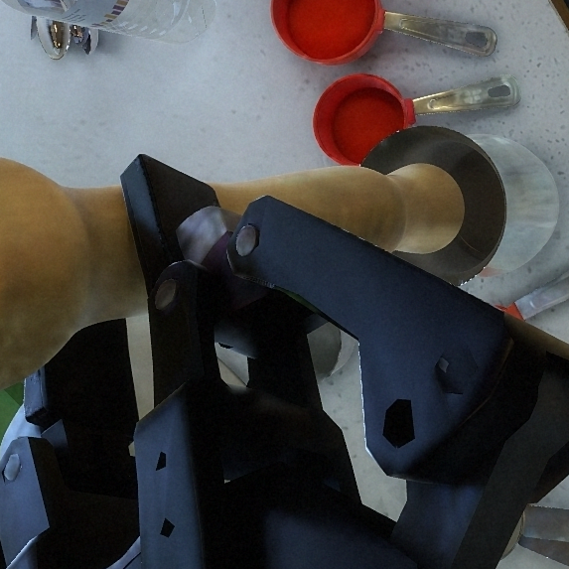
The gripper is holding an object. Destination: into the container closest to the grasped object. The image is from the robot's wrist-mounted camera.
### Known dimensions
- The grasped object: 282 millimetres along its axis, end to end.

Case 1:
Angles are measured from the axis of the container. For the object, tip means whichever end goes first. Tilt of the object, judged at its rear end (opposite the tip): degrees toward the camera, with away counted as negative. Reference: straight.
2°

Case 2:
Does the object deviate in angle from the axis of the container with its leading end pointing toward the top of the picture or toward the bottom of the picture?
Up

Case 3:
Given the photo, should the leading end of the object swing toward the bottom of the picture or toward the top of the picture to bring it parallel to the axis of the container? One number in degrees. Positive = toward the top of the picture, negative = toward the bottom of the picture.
-2
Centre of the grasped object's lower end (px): (421, 208)
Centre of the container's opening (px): (425, 208)
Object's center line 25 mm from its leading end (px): (405, 210)
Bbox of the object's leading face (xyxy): [380, 164, 464, 252]
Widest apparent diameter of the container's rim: 164 px
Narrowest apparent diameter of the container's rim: 153 px
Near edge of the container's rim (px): (506, 203)
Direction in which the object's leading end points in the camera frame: [0.30, 0.06, 0.95]
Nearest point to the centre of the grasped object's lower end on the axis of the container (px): (422, 208)
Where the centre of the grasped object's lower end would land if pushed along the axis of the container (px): (425, 207)
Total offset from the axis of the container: 0 mm
